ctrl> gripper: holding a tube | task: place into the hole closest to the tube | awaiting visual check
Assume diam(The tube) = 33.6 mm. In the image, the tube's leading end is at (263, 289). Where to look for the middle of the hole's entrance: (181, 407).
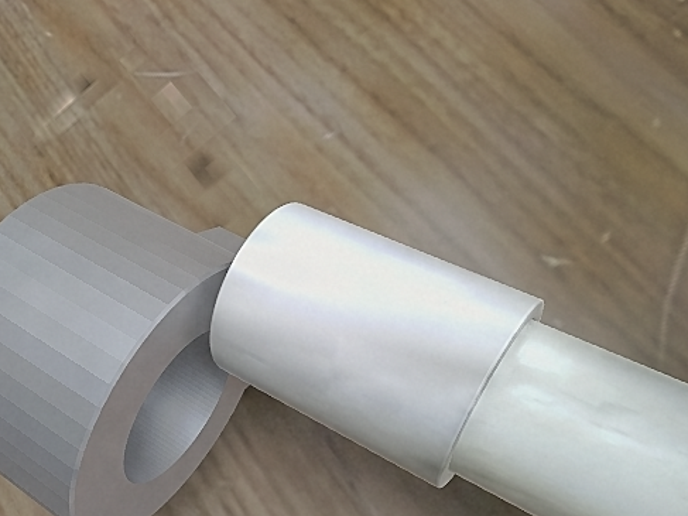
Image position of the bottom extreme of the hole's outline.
(137, 483)
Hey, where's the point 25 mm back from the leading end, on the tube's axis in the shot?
(384, 346)
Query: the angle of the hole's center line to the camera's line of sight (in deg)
69 deg
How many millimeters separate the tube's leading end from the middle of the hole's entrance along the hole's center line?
3.8 mm
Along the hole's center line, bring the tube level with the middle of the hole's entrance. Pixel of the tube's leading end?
(246, 280)
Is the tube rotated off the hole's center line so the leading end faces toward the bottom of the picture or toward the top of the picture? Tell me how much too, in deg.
down, 2 deg
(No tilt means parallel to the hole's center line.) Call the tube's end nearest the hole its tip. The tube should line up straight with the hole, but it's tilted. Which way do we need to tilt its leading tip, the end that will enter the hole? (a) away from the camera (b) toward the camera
b
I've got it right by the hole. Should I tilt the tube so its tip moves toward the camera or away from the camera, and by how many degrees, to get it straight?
Tip toward the camera, 4°
